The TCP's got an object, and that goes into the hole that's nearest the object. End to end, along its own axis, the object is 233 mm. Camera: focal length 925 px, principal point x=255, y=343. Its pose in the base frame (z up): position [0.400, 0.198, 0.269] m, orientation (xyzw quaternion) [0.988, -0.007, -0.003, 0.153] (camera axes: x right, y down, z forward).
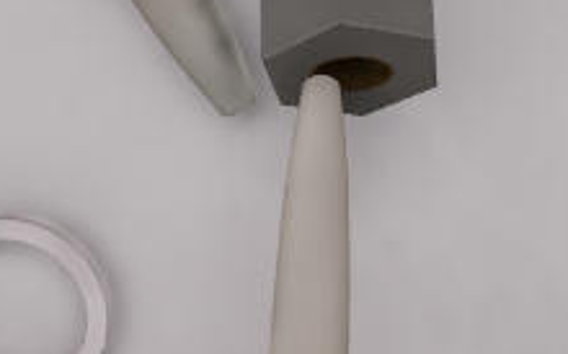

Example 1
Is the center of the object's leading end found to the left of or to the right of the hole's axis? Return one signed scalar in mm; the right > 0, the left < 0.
-6.2

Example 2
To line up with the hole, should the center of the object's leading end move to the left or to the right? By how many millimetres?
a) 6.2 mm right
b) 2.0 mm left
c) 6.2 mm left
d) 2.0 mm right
a

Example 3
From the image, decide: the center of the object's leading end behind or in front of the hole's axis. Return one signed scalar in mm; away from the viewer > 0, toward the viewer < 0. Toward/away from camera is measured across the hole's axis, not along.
-0.6

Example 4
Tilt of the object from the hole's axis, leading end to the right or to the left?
right
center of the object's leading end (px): x=321, y=80
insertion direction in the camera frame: [-0.01, -0.97, 0.22]
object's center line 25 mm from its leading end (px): x=316, y=189
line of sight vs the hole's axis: 61.1 degrees
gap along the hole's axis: 1.2 mm

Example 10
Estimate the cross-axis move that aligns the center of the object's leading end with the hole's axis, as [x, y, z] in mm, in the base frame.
[6.3, 0.0, -0.1]
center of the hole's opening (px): x=352, y=74
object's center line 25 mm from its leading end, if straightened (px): x=324, y=194

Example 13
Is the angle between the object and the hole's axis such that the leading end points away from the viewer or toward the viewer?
away

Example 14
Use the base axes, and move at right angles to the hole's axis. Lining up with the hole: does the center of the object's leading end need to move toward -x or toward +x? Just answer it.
+x
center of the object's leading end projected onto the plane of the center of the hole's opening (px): x=321, y=74

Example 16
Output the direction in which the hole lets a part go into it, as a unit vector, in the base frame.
[0.00, 0.86, -0.51]
